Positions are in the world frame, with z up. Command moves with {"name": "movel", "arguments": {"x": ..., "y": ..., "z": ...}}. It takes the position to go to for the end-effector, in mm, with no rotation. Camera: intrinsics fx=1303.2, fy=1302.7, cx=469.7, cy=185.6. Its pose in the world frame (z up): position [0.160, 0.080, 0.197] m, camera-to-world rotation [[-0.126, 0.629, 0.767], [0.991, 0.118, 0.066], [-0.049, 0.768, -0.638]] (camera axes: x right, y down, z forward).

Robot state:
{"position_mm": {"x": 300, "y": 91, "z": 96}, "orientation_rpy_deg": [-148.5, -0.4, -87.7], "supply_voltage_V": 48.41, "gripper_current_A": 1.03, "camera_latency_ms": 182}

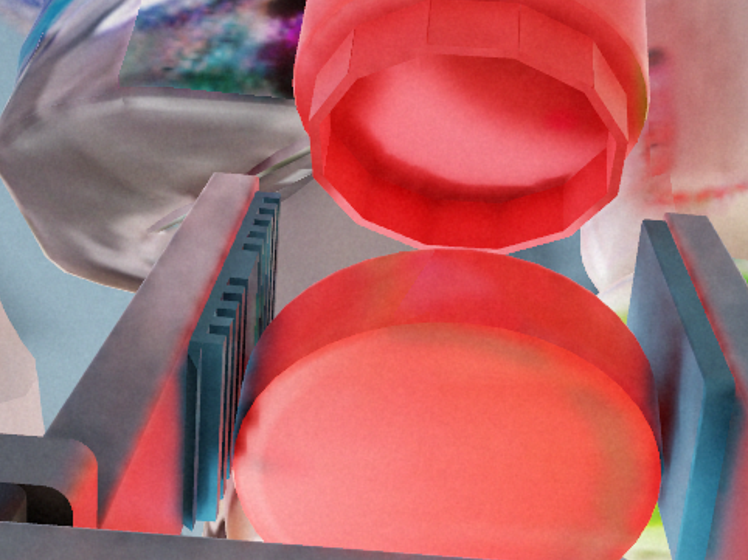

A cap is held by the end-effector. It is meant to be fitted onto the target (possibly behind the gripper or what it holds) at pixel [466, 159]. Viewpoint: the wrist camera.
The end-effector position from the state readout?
{"x": 300, "y": 91, "z": 96}
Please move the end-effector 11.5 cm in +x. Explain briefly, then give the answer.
Now at {"x": 300, "y": 91, "z": 96}
Move by {"x": 115, "y": 0, "z": 0}
x: 300 + 115 = 415
y: 91 + 0 = 91
z: 96 + 0 = 96
=> {"name": "movel", "arguments": {"x": 415, "y": 91, "z": 96}}
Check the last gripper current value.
1.03 A
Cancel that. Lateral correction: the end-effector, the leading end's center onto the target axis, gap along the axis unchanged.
{"name": "movel", "arguments": {"x": 295, "y": 91, "z": 96}}
